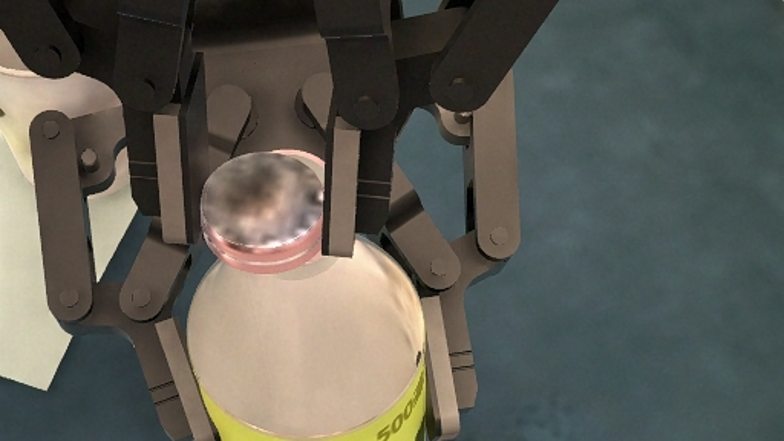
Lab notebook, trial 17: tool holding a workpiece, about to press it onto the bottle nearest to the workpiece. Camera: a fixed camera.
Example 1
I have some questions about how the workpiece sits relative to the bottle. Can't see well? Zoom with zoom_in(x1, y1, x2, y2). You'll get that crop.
zoom_in(30, 40, 420, 430)
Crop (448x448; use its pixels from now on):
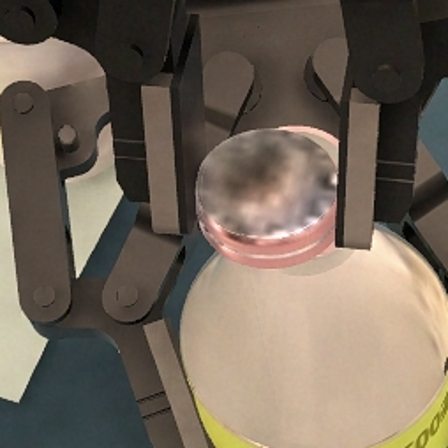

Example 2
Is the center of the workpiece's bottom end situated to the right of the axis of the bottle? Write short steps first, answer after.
Leading end at (271, 209), bottle at (294, 174)
Gap along the axis ≈ 10.6 mm
Pushed straight on, it lands at (273, 238)
Its miss has a component of 25.1 px to the left
Scale that way ≈ 5.04 px/mm
Offset = 25.1 / 5.04 = 5.0 mm
Answer: no

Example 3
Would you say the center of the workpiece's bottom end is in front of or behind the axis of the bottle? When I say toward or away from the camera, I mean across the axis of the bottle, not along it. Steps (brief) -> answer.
Leading end at (271, 209), bottle at (294, 174)
Gap along the axis ≈ 10.6 mm
Pushed straight on, it lands at (273, 238)
Its miss has a component of 62.5 px toward the viewer
Scale that way ≈ 4.19 px/mm
Offset = 62.5 / 4.19 = 14.9 mm
Answer: in front

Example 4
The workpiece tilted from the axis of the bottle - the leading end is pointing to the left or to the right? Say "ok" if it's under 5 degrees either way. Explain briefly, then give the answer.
Leading end at (271, 209)
10 mm back along its center line: (269, 177)
If it were straight, that would be at (269, 180)
The difference has a component of 0.8 px to the right
At about 5.36 px/mm, that's 0.8 / 5.36 = 0.1 mm
Its top leans asin(0.1 / 10) = 1° that way, so its leading end points to the left
Answer: ok

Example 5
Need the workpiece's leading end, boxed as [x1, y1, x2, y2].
[197, 152, 345, 269]

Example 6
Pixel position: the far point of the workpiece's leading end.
(268, 152)

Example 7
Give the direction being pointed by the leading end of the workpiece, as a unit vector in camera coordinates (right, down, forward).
[-0.04, 0.60, 0.80]

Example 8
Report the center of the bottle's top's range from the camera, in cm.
37.0 cm

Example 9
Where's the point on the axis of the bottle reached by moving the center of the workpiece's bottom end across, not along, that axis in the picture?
(293, 144)
